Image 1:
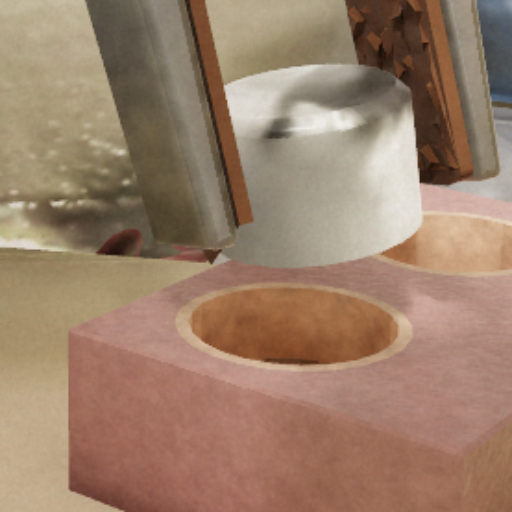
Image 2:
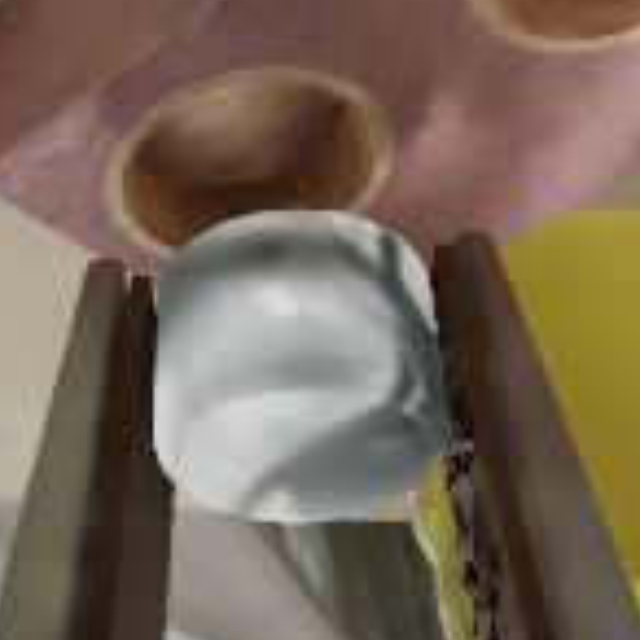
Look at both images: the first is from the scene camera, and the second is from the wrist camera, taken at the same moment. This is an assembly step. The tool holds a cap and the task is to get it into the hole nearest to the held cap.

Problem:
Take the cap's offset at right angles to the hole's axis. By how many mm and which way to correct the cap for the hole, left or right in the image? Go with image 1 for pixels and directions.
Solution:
3 mm left
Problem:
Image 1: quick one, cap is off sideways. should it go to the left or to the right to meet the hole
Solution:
to the left
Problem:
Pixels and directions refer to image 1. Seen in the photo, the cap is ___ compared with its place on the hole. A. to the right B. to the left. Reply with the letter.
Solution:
A
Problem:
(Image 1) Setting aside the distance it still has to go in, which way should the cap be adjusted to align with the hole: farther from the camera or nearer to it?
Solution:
Farther
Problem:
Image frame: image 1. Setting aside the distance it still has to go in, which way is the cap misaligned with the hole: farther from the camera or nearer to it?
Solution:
Nearer
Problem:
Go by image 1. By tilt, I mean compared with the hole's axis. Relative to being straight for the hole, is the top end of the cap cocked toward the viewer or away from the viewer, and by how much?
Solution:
Toward the viewer, 3°
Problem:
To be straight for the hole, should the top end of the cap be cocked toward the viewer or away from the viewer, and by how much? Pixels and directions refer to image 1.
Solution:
Away from the viewer, 3°
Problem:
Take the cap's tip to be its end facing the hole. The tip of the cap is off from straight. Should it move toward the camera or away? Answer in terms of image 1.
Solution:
toward
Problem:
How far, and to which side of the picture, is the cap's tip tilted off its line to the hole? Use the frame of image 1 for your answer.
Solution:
9° to the right
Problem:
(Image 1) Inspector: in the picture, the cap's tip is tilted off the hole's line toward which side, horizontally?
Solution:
Right
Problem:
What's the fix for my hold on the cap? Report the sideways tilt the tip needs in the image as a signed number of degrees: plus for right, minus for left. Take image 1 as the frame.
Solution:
-9°
